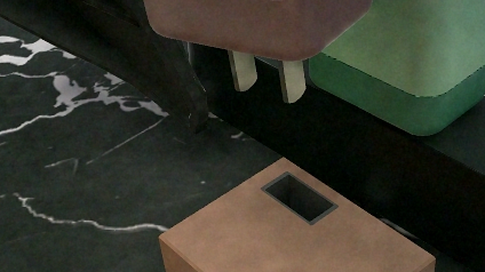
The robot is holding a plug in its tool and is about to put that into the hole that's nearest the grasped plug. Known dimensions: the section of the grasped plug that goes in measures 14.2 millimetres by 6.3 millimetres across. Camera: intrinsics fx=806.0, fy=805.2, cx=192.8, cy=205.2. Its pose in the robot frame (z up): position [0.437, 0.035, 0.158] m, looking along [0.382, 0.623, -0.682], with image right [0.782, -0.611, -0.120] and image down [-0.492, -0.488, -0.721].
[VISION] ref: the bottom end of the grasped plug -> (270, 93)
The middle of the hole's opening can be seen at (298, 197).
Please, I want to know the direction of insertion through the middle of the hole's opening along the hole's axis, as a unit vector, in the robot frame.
[0.00, 0.00, -1.00]
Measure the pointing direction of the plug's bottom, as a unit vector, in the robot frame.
[0.00, -0.14, -0.99]
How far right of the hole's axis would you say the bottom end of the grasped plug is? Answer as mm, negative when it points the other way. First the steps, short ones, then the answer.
Bottom at (270, 93), hole at (298, 197)
Gap along the axis ≈ 35.1 mm
Pushed straight in, it lands at (278, 212)
Its miss has a component of 20.9 px left
Scale that way ≈ 4.15 px/mm
Offset = 20.9 / 4.15 = 5.0 mm
So: -5.0
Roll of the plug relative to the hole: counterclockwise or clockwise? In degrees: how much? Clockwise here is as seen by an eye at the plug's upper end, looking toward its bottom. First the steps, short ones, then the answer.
Across its bottom, its midline runs from (244, 87) to (298, 99)
Matched to the hole, that would run from (249, 83) to (293, 103)
So it's rolled about 12° counterclockwise
So: 12° counterclockwise
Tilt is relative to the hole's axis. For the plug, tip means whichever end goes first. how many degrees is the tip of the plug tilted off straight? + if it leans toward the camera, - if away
+6°
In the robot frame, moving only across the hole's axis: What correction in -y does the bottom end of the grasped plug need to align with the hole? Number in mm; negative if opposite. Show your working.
Move right ≈ 5.0 mm, along [0.76, -0.65, 0.00]
Move away from the camera ≈ 4.9 mm, along [0.65, 0.76, 0.00]
y: 5.0 × -0.65 + 4.9 × 0.76 = 0.5 mm
So: -0.5
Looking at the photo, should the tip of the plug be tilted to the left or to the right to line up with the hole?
To the left.
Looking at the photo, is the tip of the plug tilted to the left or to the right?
To the right.
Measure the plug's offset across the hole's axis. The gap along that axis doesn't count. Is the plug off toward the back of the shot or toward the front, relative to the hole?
Toward the front
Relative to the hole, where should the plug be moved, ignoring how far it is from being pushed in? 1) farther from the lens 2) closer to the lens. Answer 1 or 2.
1
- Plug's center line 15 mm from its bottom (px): (260, 28)
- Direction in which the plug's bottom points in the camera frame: [0.20, 0.78, 0.59]
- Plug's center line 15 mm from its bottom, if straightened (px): (266, 31)
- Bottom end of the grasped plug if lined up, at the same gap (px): (293, 78)
